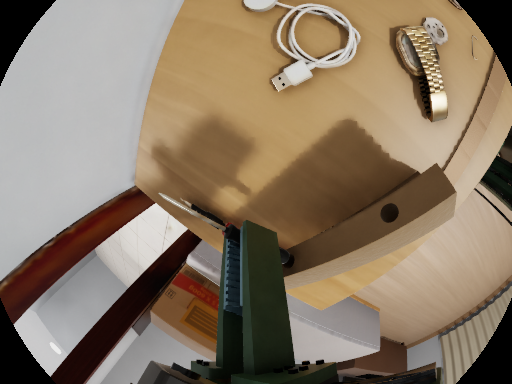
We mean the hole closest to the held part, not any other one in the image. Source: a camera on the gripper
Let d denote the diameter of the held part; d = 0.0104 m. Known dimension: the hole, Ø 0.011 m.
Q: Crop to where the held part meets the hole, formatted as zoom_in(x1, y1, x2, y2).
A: zoom_in(240, 210, 340, 310)
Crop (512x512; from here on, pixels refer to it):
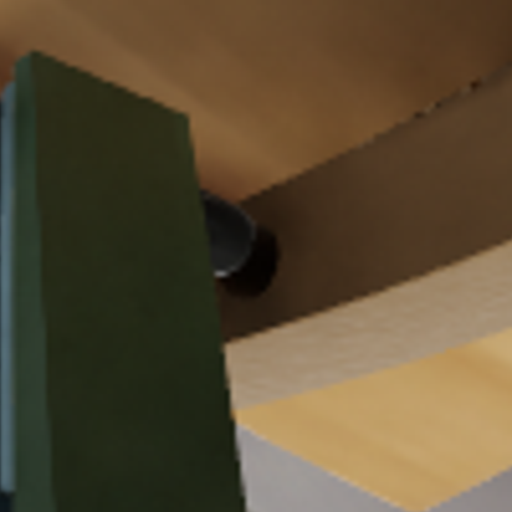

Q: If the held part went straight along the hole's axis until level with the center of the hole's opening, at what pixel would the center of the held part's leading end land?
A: (250, 249)

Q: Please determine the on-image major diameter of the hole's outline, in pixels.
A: 79

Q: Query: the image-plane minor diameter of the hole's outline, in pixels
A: 57

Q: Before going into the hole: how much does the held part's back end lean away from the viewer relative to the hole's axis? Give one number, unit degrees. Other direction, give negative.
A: 4

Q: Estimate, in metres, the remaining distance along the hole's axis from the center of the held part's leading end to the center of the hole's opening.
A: 0.0033 m

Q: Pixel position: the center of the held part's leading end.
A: (234, 245)

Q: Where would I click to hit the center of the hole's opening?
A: (248, 261)

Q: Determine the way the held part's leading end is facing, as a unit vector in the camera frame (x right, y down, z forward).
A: [0.78, 0.49, 0.40]

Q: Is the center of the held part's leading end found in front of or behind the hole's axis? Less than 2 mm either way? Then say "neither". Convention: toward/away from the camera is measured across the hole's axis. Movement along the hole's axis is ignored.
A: neither

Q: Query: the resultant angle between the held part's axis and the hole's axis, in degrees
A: 7

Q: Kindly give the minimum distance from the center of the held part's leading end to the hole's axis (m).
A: 0.0018
